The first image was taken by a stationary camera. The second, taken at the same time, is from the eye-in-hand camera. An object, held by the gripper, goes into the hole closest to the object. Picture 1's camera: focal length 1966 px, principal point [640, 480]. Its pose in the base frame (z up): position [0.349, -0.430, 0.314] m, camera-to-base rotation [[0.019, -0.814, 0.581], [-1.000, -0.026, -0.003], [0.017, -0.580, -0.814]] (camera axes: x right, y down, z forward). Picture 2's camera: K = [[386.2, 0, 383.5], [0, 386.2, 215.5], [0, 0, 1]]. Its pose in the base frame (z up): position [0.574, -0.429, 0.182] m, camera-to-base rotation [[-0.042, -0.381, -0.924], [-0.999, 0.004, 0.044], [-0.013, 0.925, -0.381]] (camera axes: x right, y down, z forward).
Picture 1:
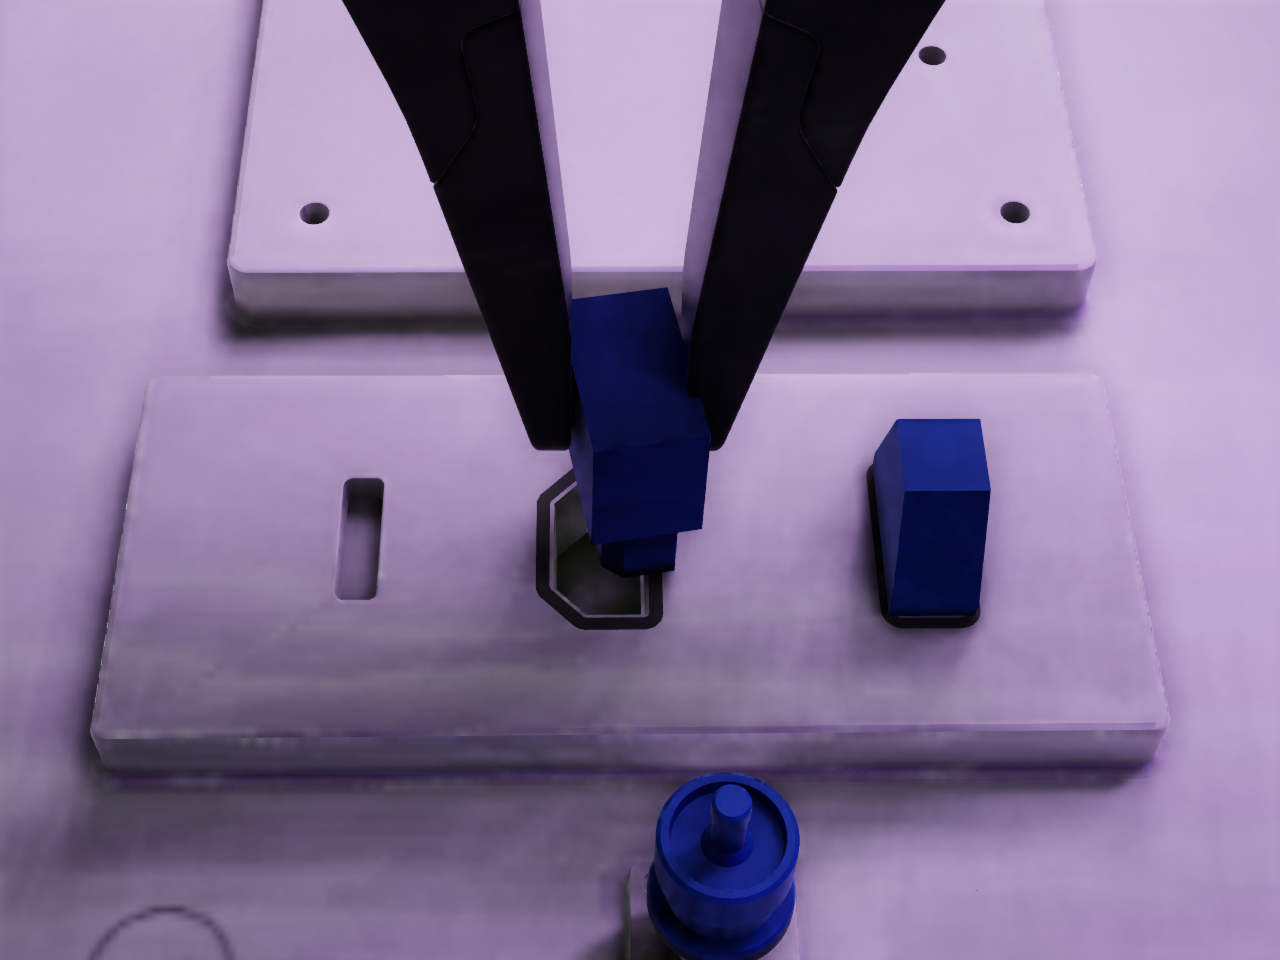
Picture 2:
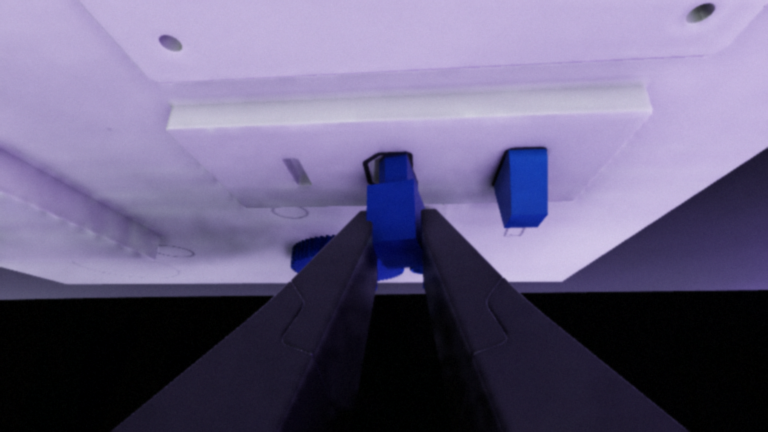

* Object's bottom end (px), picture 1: [625, 517]
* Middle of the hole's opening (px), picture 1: [598, 542]
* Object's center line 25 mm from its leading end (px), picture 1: [631, 373]
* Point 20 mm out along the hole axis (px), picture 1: [598, 438]
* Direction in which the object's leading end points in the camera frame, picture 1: [-0.03, 0.62, 0.78]
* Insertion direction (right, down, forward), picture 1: [-0.02, 0.58, 0.81]
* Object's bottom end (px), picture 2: [398, 169]
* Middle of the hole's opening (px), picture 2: [388, 172]
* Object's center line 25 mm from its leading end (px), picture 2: [400, 251]
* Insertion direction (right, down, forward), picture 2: [0.01, -0.92, 0.38]
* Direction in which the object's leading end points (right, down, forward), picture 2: [0.00, -0.90, 0.43]
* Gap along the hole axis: 0.7 mm
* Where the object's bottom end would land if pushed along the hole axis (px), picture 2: [398, 167]
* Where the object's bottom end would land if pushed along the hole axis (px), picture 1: [625, 521]
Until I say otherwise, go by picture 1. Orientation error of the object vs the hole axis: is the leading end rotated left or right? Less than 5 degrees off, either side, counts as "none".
none
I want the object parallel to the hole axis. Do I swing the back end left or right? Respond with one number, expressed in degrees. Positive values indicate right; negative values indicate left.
-1
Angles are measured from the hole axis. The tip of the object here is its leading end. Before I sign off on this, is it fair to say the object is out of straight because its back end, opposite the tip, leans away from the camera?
Yes
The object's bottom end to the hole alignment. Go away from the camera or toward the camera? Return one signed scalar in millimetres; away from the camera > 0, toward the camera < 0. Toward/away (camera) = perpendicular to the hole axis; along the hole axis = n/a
-3.0
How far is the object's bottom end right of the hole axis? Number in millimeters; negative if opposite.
3.0
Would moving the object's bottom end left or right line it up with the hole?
Left
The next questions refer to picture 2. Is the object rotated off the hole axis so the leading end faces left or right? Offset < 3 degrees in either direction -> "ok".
ok
